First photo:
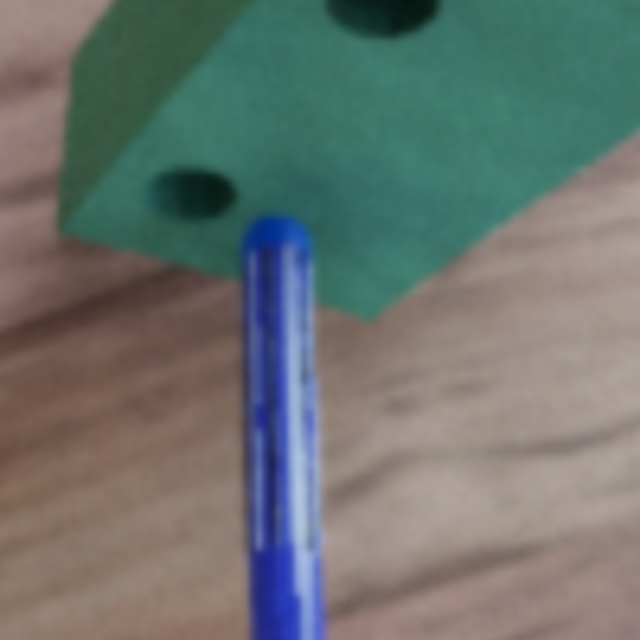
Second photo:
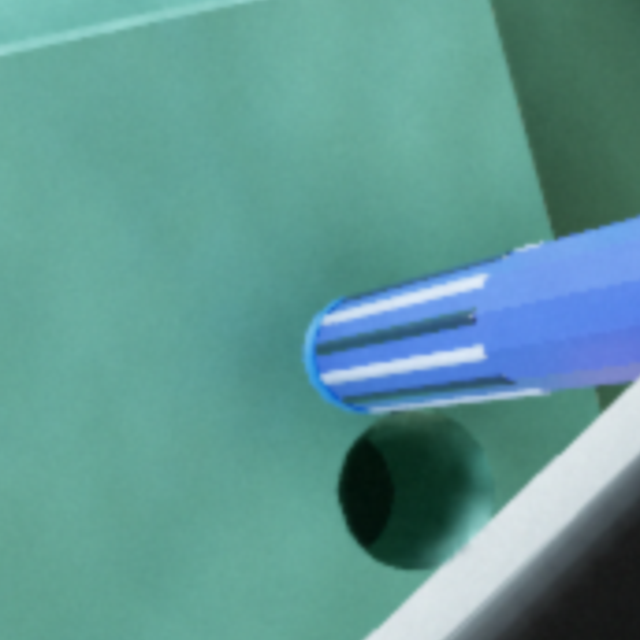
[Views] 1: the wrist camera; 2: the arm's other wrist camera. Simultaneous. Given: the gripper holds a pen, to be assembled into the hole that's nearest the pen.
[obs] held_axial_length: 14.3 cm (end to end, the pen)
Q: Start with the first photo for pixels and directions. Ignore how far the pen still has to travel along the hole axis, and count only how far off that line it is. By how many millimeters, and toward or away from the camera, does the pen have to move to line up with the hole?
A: 2 mm toward the camera.

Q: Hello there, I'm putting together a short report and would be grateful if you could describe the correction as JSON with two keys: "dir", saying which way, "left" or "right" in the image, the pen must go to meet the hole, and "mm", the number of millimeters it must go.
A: {"dir": "left", "mm": 9}

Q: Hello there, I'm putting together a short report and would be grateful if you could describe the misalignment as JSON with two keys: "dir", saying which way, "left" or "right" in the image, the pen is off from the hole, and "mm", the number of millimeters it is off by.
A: {"dir": "right", "mm": 9}

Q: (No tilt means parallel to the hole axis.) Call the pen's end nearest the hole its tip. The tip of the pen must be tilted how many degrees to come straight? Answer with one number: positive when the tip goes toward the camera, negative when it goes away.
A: +2°

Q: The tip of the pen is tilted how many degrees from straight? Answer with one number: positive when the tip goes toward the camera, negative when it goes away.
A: -2°

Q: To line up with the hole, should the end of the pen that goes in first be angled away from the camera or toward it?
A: toward
